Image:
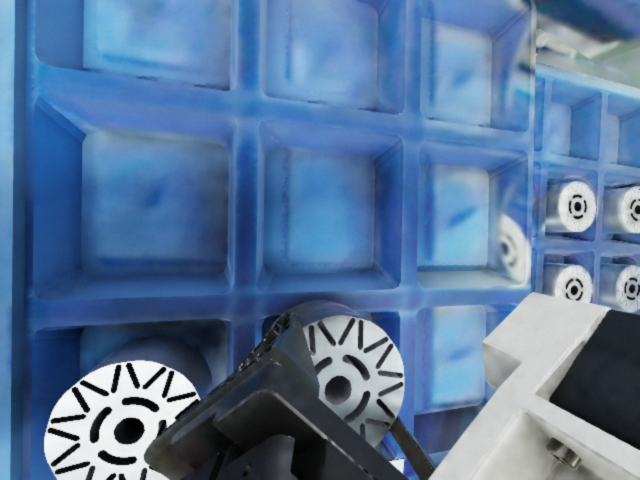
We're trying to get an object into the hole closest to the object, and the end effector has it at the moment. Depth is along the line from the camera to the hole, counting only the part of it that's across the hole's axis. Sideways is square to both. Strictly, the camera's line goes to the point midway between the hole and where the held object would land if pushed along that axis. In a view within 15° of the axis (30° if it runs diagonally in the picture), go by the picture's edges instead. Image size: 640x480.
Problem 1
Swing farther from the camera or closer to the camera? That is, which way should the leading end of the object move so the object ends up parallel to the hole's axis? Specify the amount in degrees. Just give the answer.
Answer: closer, 1 degree
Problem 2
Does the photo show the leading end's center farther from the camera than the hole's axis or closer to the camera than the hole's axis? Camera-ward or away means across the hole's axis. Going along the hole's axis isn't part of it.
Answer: closer
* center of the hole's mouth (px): (331, 392)
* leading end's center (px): (318, 358)
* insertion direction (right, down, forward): [-0.26, -0.01, 0.97]
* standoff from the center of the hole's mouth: 5 mm
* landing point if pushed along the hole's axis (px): (316, 355)
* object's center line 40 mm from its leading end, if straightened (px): (338, 391)
